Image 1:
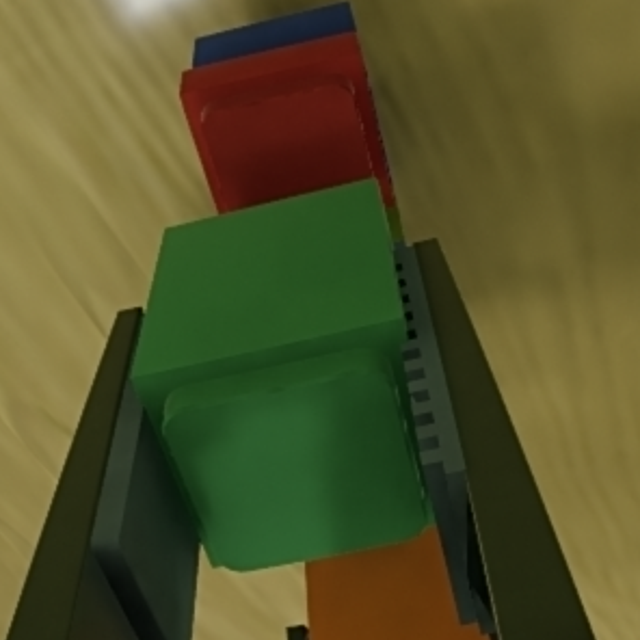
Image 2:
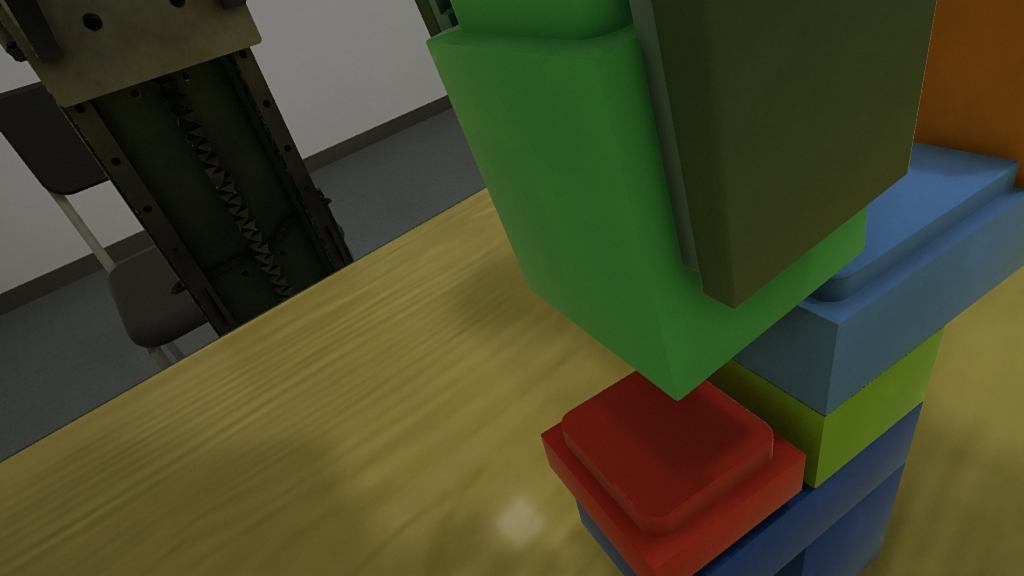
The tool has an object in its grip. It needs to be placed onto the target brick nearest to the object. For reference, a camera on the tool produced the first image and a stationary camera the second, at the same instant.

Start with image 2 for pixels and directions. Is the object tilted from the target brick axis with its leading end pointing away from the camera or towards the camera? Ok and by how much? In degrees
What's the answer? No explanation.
away, 4.8 deg
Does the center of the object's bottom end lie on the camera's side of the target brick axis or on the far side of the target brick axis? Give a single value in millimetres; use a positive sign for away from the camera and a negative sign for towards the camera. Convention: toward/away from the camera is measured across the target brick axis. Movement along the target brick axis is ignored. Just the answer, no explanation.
2
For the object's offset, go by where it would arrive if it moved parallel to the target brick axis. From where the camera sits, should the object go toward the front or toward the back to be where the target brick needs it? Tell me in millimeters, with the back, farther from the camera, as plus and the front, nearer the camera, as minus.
-2 mm
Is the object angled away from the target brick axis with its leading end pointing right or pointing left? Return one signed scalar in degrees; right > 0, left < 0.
5.9
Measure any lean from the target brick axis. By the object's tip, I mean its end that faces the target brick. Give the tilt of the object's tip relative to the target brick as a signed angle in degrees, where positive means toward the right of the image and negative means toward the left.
+5.9°
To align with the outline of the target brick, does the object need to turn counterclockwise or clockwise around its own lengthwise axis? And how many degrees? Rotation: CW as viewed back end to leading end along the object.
clockwise, 1.3 deg
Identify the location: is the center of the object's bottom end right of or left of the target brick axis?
right
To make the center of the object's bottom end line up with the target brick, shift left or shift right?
left
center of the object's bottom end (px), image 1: (296, 294)
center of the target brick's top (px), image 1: (291, 166)
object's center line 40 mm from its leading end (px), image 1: (299, 463)
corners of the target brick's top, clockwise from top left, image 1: (194, 116), (351, 80), (382, 213), (236, 244)
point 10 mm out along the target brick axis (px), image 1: (293, 196)
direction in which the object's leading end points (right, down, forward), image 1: [-0.01, -0.44, 0.90]
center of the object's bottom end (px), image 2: (678, 271)
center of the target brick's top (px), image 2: (660, 425)
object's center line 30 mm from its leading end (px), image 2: (636, 62)
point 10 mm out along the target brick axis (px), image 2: (656, 384)
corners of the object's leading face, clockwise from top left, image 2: (528, 288), (678, 186), (865, 250), (678, 403)
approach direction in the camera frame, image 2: [0.22, 0.80, 0.56]
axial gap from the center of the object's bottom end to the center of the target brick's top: 30 mm
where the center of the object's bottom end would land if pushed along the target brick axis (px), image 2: (686, 416)
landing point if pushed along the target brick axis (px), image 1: (290, 189)
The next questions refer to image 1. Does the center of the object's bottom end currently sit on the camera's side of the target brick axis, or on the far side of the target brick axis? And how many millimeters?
far side, 5 mm
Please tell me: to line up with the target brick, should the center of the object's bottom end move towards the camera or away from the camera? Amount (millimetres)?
towards, 5 mm
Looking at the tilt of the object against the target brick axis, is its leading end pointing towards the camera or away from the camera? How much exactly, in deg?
away, 7.5 deg
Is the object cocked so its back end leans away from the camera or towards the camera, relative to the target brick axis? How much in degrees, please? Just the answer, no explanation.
towards, 7.5 deg
